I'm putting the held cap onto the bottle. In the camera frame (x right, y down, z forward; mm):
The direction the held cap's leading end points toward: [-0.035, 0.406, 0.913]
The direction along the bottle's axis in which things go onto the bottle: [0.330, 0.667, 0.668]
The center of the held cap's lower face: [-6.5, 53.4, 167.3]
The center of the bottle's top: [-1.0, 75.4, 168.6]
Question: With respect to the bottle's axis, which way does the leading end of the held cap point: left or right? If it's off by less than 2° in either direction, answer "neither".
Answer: Left

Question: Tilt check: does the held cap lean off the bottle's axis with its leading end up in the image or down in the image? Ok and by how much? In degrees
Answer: 21.0° up

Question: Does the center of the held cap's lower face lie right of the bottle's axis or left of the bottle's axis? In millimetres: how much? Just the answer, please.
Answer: 0.2 mm right

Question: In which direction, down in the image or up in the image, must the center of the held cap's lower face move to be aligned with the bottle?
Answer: Down
